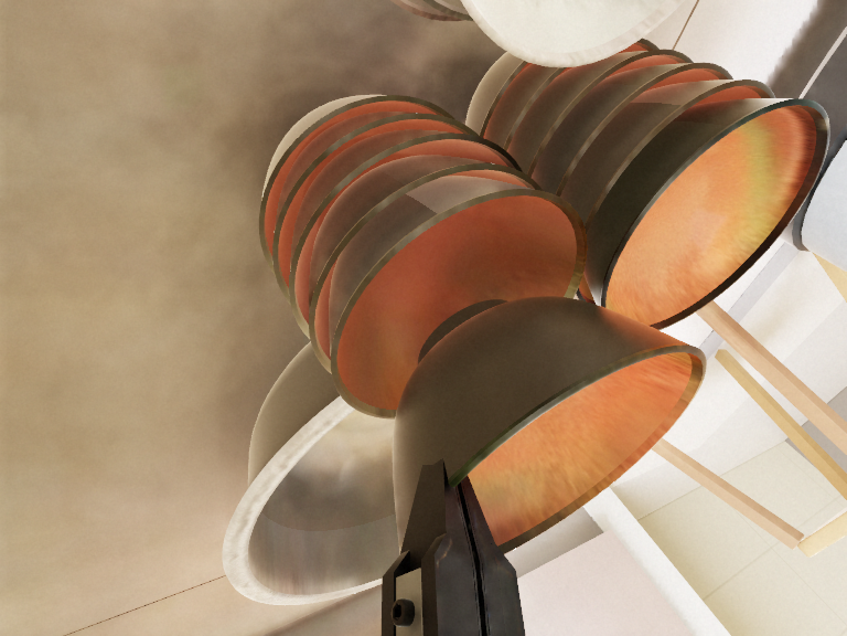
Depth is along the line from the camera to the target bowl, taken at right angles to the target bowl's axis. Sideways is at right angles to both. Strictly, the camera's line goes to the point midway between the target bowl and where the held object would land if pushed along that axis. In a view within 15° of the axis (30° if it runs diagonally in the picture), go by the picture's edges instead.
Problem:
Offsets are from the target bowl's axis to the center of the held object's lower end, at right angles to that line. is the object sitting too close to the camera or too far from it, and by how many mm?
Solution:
too far from the camera, 5.2 mm

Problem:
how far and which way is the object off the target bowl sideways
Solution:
5.3 mm left

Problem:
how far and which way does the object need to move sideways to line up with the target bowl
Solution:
5.3 mm right

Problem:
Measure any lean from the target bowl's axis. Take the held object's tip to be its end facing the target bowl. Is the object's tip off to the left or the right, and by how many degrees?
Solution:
The right, 2°

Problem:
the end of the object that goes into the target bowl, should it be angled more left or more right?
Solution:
left
